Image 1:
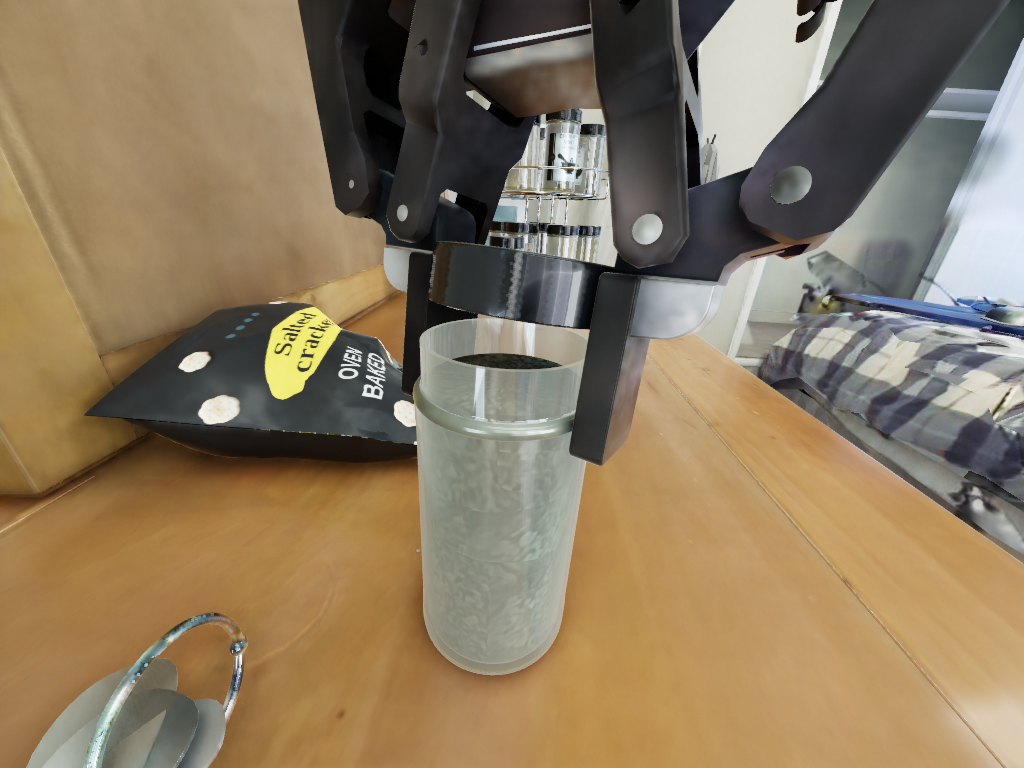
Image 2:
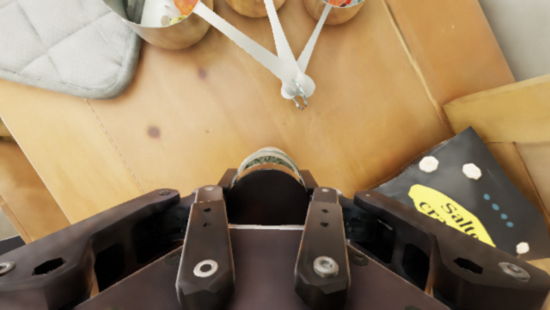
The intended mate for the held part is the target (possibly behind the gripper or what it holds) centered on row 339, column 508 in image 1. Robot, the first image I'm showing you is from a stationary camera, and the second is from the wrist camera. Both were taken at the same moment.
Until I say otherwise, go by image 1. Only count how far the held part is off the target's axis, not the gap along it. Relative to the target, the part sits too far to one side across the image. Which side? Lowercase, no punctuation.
right
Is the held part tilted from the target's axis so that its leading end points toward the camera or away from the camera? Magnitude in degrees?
toward, 8°
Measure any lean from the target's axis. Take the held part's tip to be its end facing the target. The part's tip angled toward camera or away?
toward
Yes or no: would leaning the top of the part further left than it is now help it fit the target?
yes
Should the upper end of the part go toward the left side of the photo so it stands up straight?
Yes
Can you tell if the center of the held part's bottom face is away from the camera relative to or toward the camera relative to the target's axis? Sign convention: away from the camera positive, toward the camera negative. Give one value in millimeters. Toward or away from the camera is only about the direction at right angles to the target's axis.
5.5
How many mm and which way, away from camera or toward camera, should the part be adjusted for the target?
5.5 mm toward the camera.
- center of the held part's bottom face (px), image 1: (523, 311)
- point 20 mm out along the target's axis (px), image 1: (513, 247)
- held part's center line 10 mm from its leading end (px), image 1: (530, 268)
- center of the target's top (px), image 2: (268, 186)
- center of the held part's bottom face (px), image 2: (268, 199)
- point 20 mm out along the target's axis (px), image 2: (267, 195)
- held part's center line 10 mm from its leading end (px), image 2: (267, 207)
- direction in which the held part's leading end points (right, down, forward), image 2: [0.00, -0.23, 0.97]
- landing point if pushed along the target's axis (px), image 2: (268, 196)
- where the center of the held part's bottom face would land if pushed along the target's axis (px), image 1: (522, 333)
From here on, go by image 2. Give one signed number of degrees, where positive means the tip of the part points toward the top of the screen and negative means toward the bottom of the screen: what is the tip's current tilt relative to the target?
9
